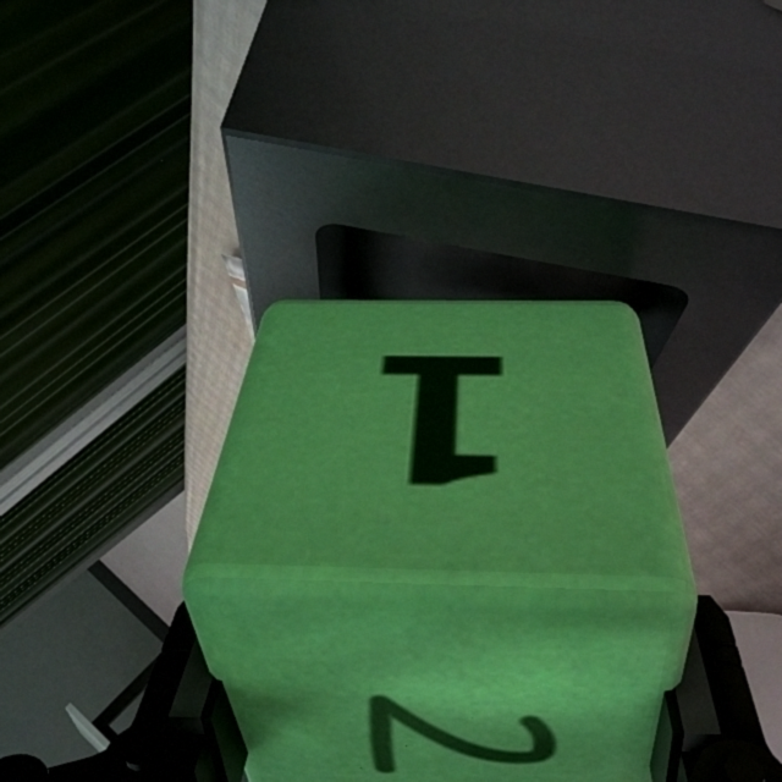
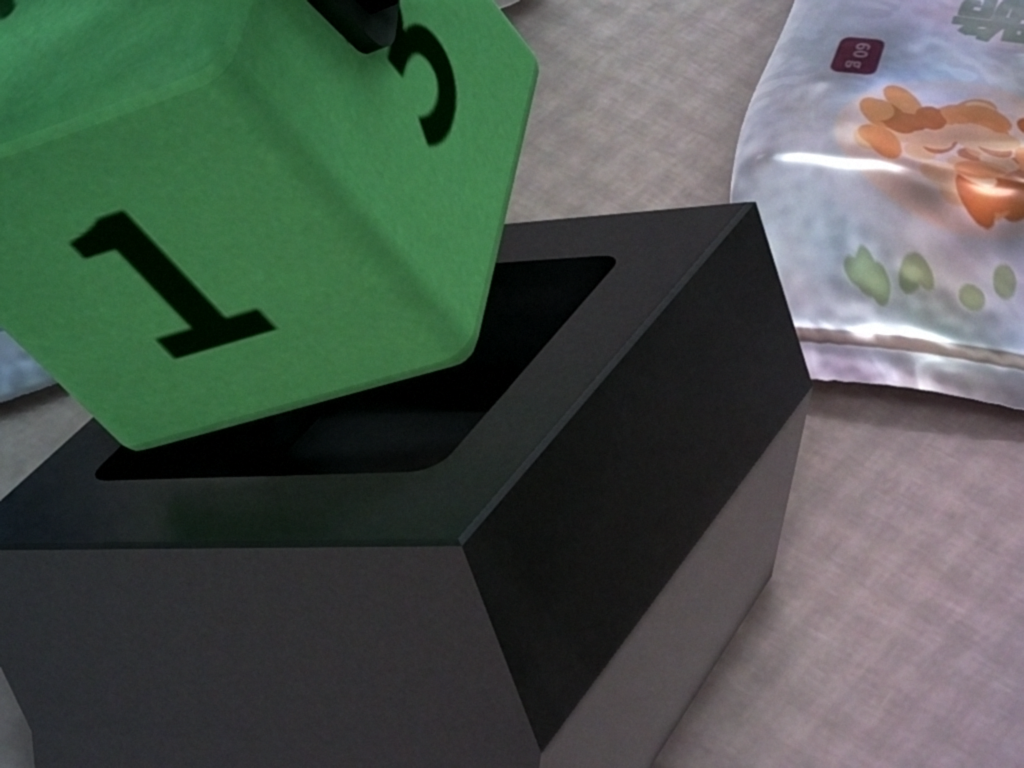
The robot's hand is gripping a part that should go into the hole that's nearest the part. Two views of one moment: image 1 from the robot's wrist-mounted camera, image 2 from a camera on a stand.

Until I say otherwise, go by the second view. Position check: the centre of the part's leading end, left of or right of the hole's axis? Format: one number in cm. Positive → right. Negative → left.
0.36

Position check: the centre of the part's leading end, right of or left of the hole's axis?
Right
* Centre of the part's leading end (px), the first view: (453, 428)

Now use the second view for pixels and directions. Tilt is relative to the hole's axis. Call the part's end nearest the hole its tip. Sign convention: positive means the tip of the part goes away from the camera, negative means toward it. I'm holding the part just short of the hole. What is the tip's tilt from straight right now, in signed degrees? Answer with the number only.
14
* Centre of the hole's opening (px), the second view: (358, 364)
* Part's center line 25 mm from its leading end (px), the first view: (450, 515)

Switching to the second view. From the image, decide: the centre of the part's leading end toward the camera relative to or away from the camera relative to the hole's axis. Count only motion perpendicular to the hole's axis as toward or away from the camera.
Toward

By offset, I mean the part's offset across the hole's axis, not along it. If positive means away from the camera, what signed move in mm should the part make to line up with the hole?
+0.9 mm
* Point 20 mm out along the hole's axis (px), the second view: (319, 262)
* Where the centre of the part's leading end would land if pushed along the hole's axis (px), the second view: (378, 358)

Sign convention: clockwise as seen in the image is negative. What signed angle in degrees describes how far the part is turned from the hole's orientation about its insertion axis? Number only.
9
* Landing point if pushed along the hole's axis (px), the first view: (467, 351)
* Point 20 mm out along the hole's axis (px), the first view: (469, 429)
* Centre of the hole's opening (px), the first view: (482, 350)
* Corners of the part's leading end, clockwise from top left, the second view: (225, 168), (552, 58), (476, 366), (123, 461)
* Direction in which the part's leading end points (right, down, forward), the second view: [0.53, 0.61, 0.60]
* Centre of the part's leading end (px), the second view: (340, 258)

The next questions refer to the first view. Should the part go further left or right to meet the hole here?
right

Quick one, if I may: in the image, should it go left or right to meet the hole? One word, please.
right
